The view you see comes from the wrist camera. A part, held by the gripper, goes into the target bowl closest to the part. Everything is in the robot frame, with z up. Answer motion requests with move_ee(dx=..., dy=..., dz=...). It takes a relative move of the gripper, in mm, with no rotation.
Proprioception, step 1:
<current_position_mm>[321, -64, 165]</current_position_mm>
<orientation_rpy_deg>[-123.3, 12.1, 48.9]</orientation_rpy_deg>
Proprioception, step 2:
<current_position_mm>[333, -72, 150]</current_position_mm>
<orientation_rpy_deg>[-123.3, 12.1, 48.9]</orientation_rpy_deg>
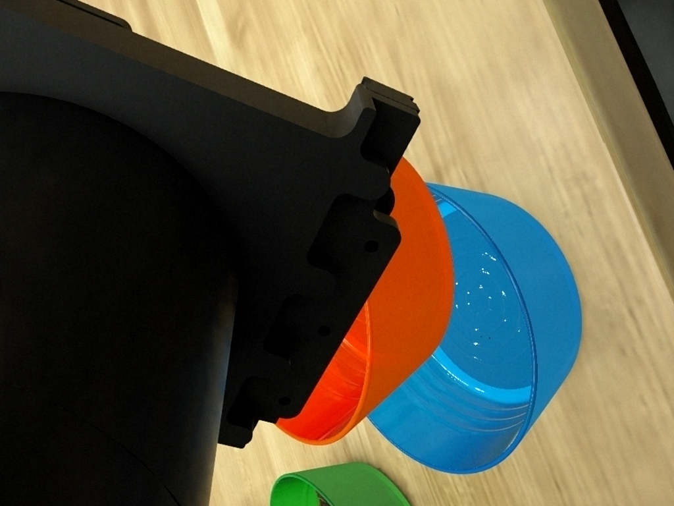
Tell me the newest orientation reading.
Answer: [-123.3, 12.1, 48.9]

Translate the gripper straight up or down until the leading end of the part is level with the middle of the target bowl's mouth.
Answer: move_ee(dx=0, dy=0, dz=-4)

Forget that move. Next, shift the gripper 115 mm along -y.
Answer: move_ee(dx=0, dy=-115, dz=0)
